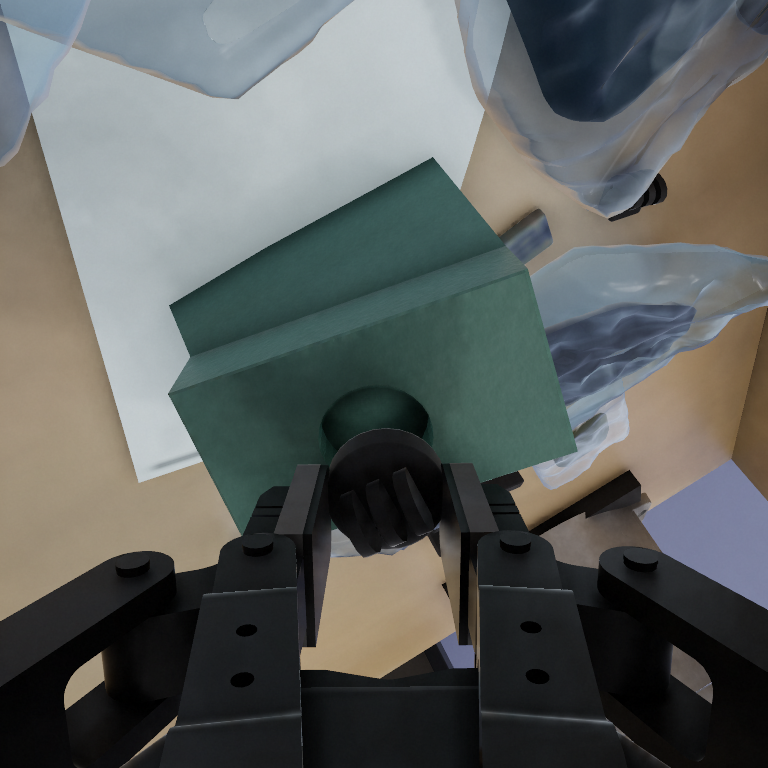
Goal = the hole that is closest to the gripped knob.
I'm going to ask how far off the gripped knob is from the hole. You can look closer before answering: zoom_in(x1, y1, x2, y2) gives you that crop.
zoom_in(250, 350, 490, 590)
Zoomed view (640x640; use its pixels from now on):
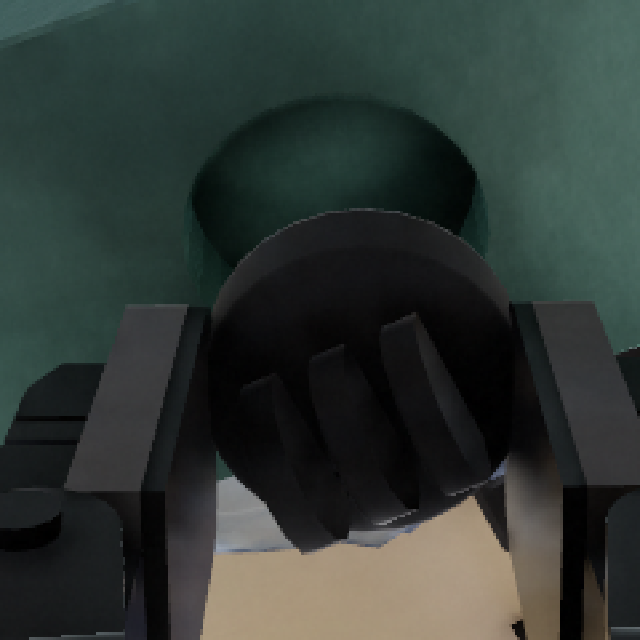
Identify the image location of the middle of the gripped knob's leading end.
(362, 345)
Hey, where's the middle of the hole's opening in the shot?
(336, 235)
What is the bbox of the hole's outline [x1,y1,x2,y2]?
[182, 95, 488, 368]
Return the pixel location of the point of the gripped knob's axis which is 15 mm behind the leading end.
(365, 442)
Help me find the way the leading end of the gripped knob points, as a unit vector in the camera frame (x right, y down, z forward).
[-0.01, -0.38, 0.92]
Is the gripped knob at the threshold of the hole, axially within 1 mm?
no
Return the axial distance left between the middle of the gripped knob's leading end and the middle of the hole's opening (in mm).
11
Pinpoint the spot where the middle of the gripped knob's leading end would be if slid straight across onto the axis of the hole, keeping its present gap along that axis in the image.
(340, 293)
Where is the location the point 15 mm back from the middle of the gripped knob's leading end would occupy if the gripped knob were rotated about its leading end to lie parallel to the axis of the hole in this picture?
(370, 442)
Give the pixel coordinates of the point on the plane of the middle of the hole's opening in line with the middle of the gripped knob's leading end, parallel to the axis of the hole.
(357, 286)
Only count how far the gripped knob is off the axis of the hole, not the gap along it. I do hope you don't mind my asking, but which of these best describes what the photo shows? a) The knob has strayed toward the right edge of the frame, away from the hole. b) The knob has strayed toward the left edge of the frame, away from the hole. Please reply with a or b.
a
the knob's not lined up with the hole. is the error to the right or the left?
to the right
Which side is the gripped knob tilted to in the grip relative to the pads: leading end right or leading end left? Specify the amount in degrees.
0°
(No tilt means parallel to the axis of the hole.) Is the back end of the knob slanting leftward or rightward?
It slants leftward.
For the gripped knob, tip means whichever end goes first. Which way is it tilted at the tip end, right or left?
right
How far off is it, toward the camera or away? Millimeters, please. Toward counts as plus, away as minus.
-5 mm
